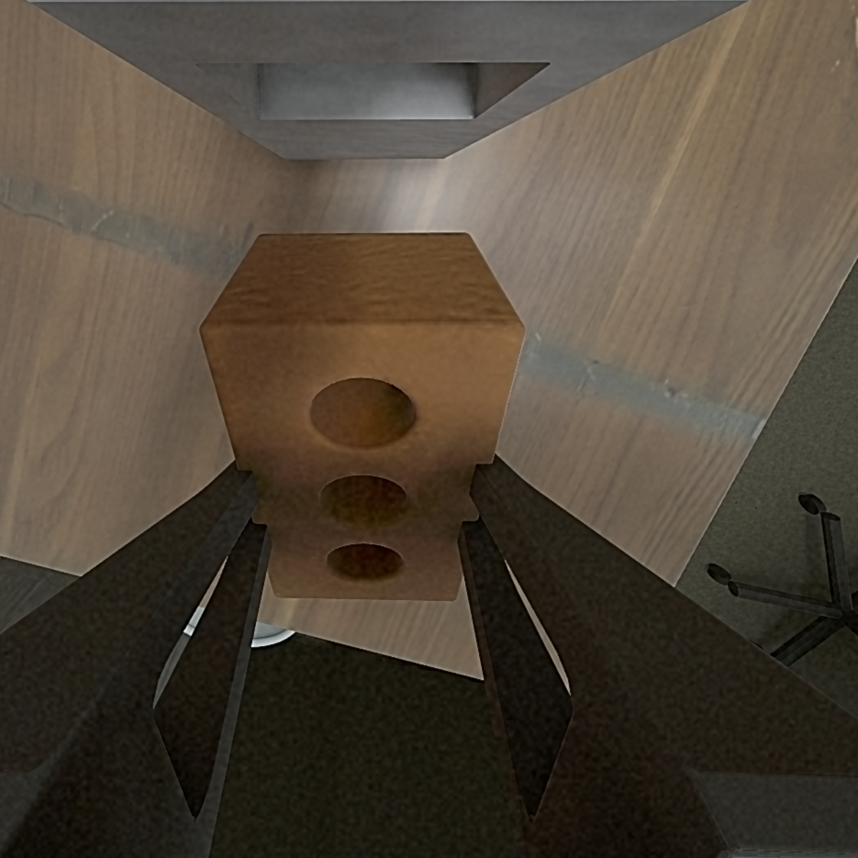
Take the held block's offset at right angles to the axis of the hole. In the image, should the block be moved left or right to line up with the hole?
Right
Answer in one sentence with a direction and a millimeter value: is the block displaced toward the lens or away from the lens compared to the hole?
It is displaced 5.6 mm toward the lens.
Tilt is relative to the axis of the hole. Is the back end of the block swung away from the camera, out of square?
Yes
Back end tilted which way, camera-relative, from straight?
Away from the camera.
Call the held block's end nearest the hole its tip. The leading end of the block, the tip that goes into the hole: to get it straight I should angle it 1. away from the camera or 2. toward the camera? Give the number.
1
